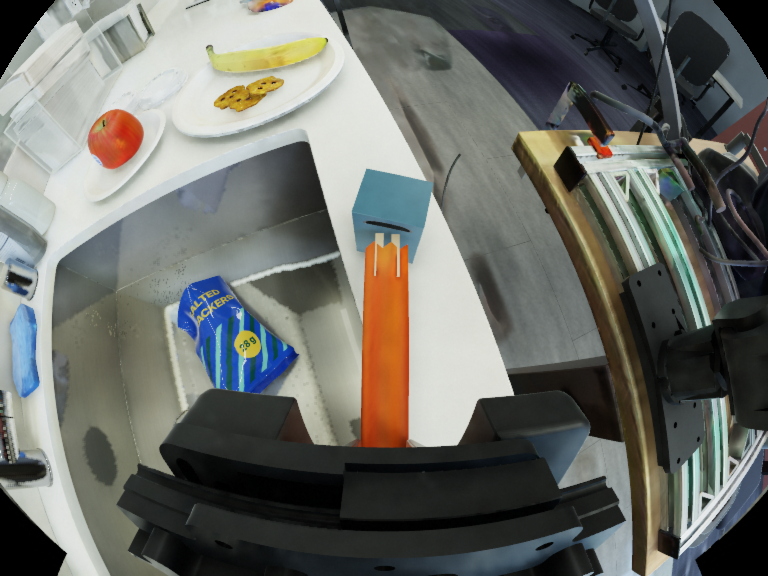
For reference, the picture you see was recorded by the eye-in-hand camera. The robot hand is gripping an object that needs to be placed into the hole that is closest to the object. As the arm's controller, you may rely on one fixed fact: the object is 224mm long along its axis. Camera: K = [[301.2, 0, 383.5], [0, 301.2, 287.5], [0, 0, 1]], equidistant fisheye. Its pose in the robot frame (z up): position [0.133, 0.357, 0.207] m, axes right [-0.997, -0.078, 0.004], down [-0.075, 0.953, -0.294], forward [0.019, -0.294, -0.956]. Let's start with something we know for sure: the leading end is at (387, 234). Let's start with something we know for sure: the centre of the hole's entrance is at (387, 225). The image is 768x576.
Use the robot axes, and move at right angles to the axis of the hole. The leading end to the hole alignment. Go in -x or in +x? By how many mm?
0 mm
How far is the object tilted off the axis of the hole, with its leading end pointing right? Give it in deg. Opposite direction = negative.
-12.4
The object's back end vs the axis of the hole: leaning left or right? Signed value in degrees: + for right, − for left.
12.4
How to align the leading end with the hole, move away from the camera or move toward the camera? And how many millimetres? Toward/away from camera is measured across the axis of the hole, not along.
toward, 9 mm
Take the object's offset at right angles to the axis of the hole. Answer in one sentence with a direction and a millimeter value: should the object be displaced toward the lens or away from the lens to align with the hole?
It should be displaced 9 mm toward the lens.
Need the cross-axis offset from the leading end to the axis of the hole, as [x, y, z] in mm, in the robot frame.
[0.4, -0.1, 8.7]
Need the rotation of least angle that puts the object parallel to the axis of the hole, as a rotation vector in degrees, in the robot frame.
[0, 0, -12]
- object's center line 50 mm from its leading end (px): (386, 314)
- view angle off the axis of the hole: 61.7 deg
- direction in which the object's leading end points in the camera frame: [0.02, -0.95, 0.30]
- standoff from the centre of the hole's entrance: 1 mm
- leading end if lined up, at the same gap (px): (386, 227)
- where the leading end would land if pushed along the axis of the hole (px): (387, 232)
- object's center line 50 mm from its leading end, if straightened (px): (367, 312)
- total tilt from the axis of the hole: 12.5 deg
